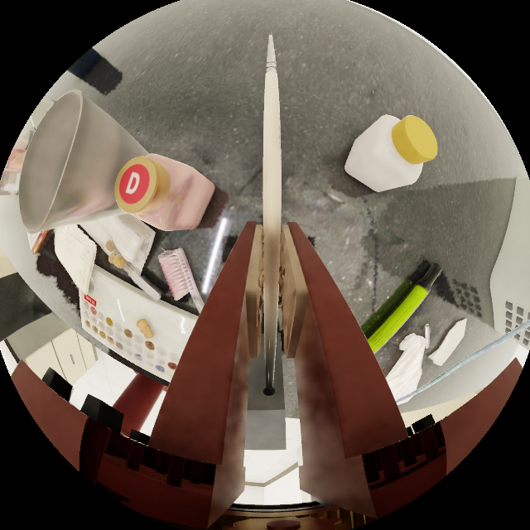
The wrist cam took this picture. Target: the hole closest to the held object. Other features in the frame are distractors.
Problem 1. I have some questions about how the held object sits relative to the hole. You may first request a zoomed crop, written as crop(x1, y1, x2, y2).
crop(220, 320, 320, 420)
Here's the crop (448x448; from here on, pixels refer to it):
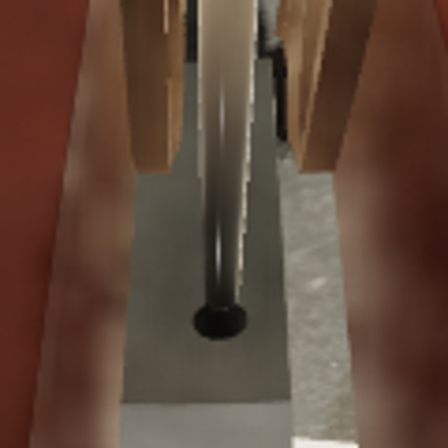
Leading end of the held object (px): [220, 304]
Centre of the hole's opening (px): [220, 320]
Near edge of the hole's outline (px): [222, 340]
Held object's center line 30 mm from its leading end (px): [225, 120]
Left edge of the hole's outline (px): [192, 322]
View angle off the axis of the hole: 41°
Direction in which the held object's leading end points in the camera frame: [0.00, 0.97, 0.25]
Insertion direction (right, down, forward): [0.08, 0.98, 0.20]
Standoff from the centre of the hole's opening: 4.7 mm
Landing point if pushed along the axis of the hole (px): [223, 327]
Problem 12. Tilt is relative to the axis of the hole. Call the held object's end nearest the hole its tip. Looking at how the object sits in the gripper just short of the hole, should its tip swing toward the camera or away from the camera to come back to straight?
Its tip should swing 3° toward the camera.
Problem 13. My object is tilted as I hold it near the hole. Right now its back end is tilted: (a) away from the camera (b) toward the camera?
b
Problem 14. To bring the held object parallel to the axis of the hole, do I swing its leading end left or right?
Right
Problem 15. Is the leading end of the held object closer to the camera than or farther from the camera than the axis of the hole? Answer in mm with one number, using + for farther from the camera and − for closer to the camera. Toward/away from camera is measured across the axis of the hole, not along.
-1.4
